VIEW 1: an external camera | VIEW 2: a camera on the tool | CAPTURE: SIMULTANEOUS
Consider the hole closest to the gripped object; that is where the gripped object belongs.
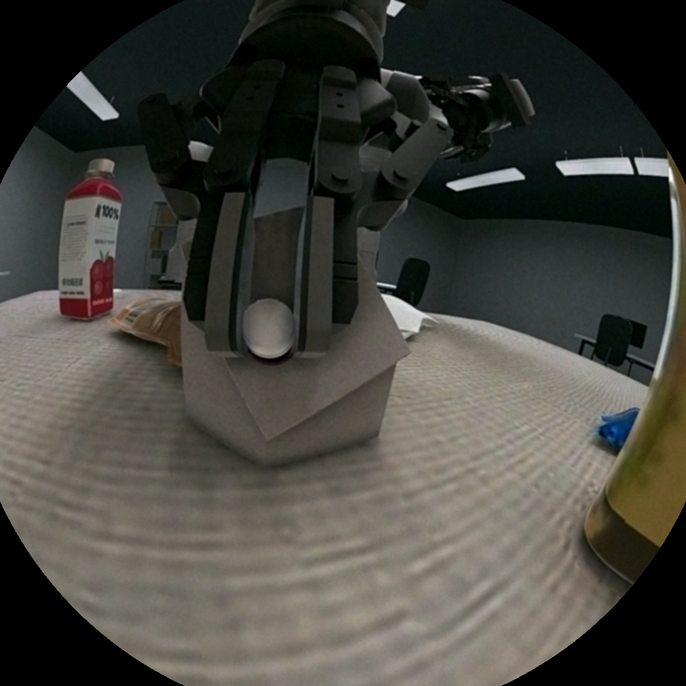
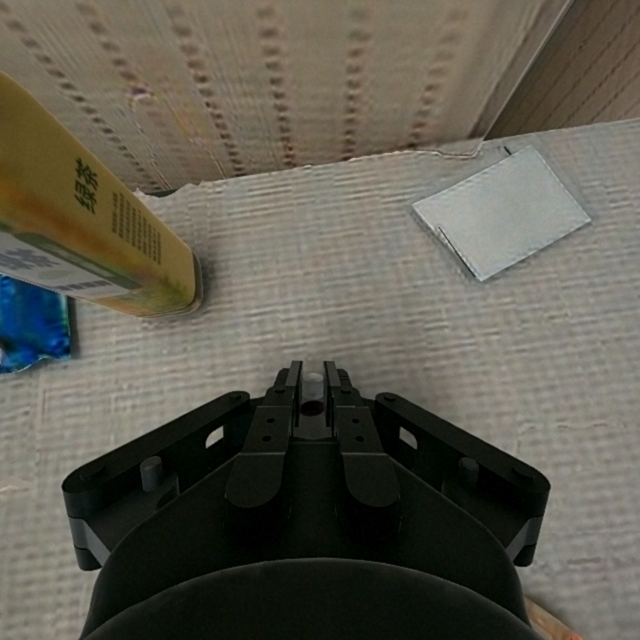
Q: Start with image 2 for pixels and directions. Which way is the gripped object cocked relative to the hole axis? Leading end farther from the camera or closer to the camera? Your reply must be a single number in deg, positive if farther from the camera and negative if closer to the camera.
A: -1
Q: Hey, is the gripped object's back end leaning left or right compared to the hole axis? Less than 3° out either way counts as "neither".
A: right
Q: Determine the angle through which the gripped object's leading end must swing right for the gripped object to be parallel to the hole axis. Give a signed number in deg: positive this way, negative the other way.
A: 7
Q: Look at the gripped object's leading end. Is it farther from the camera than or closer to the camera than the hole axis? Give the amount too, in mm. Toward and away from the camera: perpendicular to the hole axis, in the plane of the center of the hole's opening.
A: 0 mm
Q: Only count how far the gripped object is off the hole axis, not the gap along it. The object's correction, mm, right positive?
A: -2 mm
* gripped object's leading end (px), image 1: (269, 332)
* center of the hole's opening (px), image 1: (271, 338)
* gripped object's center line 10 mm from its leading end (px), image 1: (268, 322)
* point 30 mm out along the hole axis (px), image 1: (287, 305)
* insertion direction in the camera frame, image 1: [-0.36, 0.20, 0.91]
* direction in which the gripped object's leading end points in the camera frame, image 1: [-0.24, 0.19, 0.95]
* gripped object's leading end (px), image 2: (313, 393)
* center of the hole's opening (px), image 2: (312, 407)
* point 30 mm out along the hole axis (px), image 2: (306, 363)
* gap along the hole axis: 10 mm
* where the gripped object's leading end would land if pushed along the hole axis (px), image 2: (314, 407)
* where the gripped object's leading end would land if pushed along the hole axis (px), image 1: (266, 340)
